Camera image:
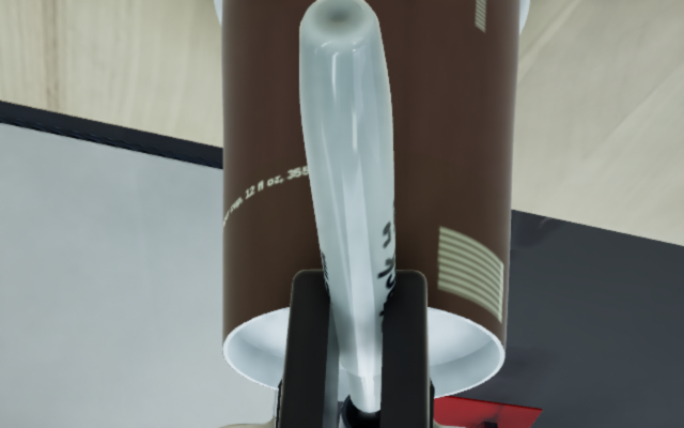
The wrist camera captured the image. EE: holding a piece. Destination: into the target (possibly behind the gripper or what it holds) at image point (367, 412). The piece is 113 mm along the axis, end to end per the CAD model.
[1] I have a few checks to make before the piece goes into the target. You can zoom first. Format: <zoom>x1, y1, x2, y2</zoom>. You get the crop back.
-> <zoom>290, 308, 410, 428</zoom>
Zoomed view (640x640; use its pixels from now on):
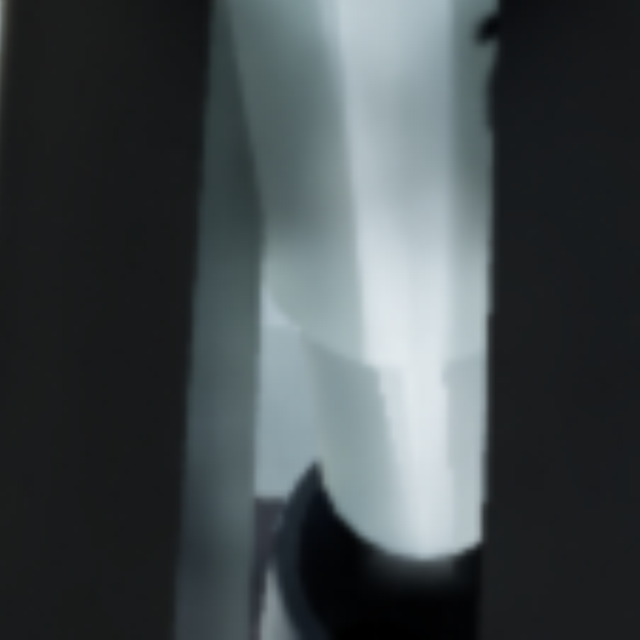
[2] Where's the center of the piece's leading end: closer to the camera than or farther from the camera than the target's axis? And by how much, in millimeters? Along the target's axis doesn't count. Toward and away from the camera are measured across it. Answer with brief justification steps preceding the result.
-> Leading end at [425, 452], target at [414, 555]
Gap along the axis ≈ 8.9 mm
Pushed straight in, it lands at [411, 518]
Its miss has a component of 35.5 px farther from the camera
Scale that way ≈ 22.48 px/mm
Offset = 35.5 / 22.48 = 1.6 mm
Answer: farther, 1.6 mm
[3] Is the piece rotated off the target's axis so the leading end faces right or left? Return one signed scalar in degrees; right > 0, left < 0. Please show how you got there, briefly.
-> Leading end at [425, 452]
30 mm back along its center line: [402, 176]
If it were straight, that would be at [483, 178]
The difference has a component of 79.5 px left
At about 27.93 px/mm, that's 79.5 / 27.93 = 2.8 mm
Its tail end leans asin(2.8 / 30) = 5° that way, so its leading end points right
Answer: 5
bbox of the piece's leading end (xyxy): [319, 348, 532, 558]
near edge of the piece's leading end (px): [403, 555]
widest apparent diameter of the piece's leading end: 213 px
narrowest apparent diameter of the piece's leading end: 206 px
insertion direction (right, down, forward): [-0.04, 0.52, 0.85]
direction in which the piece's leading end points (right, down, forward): [0.06, 0.52, 0.85]
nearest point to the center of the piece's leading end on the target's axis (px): [429, 490]
